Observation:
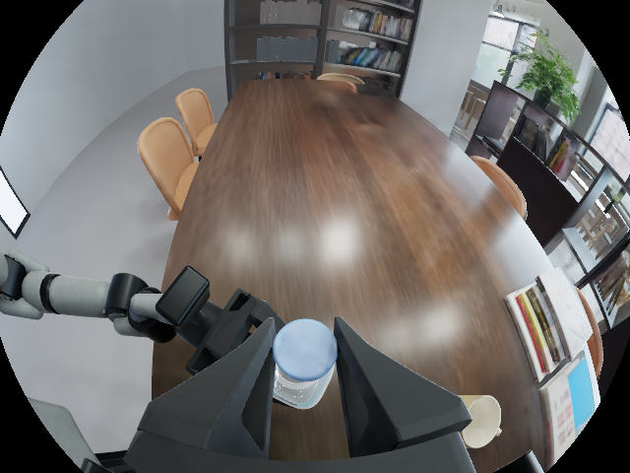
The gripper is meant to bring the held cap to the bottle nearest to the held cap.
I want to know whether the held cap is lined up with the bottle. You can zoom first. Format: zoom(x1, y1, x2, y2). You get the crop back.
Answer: zoom(250, 310, 360, 420)
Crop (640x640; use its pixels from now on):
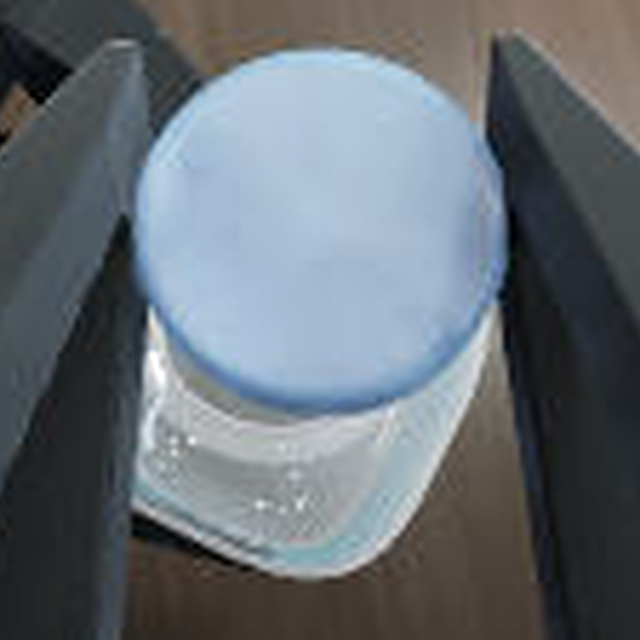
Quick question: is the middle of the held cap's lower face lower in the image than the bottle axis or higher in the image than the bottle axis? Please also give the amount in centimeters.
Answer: Higher, 0.26 cm
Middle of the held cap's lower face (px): (323,253)
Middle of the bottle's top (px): (276,309)
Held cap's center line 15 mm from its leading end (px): (320,223)
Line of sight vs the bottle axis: 8 degrees
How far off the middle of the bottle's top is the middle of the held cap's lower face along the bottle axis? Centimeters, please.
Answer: Hard to tell from nearly end-on: about 1.50 to 3.00 cm. A side view would settle it.
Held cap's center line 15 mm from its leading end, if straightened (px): (332,220)
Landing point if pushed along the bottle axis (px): (313,286)
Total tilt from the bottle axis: 4 degrees
